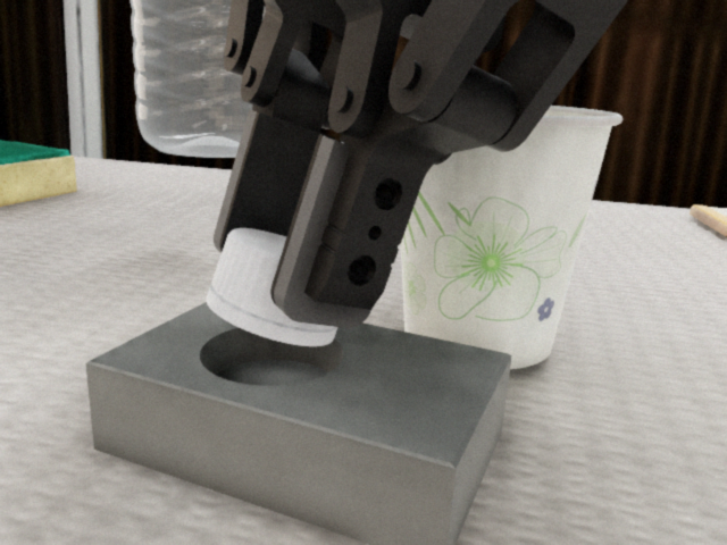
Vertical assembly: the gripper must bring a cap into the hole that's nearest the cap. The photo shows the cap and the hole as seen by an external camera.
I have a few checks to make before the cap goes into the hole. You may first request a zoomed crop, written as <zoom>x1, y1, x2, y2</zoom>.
<zoom>110, 170, 400, 460</zoom>
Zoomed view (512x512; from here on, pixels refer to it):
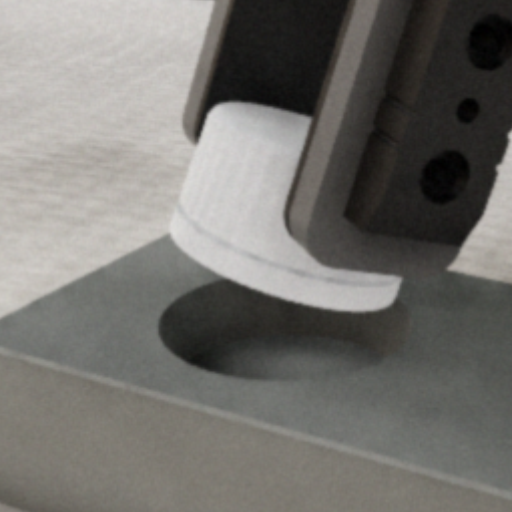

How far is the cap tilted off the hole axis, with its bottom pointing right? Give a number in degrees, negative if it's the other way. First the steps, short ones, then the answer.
Bottom at [284, 261]
10 mm back along its center line: [307, 194]
If it were straight, that would be at [284, 192]
The difference has a component of 22.9 px right
At about 7.49 px/mm, that's 22.9 / 7.49 = 3.1 mm
Its back end leans asin(3.1 / 10) = 18° that way, so its bottom points left
Answer: -18

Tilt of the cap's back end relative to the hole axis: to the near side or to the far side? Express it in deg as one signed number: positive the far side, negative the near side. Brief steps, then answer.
If it were straight, the cap would be seen about 68° from end-on
It's seen about 74° from end-on
Its back end leans 74 - 68 = 6° to the far side, so its bottom points to the near side
Answer: 6
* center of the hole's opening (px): [287, 320]
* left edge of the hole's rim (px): [158, 322]
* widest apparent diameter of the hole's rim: 253 px
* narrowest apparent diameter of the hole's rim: 109 px
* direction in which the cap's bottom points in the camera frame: [-0.33, 0.93, 0.17]
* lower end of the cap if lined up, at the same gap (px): [287, 261]
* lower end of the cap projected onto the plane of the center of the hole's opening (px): [284, 320]
